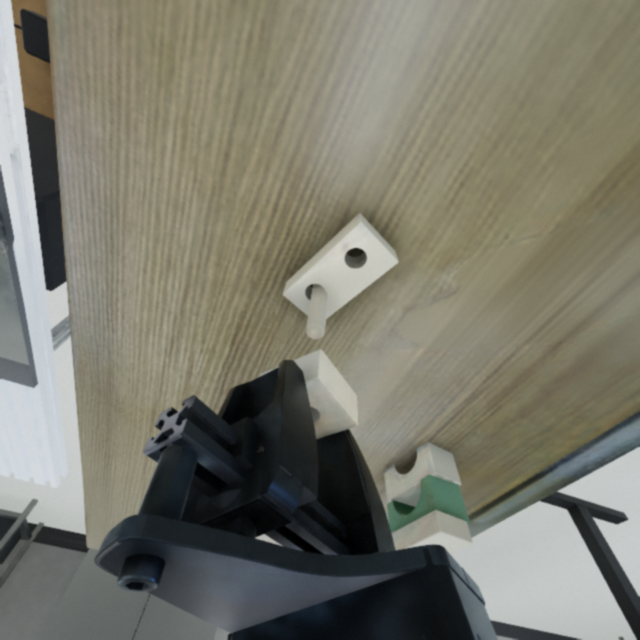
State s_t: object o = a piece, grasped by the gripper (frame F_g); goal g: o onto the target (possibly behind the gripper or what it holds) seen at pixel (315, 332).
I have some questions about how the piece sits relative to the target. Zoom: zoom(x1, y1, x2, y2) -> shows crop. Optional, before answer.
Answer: zoom(240, 290, 400, 450)
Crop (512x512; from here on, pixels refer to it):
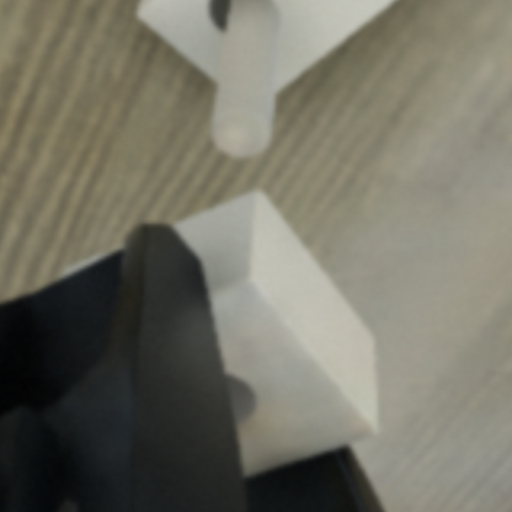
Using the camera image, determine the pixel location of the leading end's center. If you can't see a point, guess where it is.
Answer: (223, 303)
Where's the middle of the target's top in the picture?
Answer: (240, 136)
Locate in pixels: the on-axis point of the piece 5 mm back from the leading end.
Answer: (219, 333)
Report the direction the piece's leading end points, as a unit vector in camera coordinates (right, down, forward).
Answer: [0.06, -0.58, 0.81]
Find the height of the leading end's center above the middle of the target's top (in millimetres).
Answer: 28.8
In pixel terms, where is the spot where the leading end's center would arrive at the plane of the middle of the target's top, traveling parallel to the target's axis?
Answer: (239, 161)
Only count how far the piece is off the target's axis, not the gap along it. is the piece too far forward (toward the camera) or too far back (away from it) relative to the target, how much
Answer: too far back, 4.8 mm
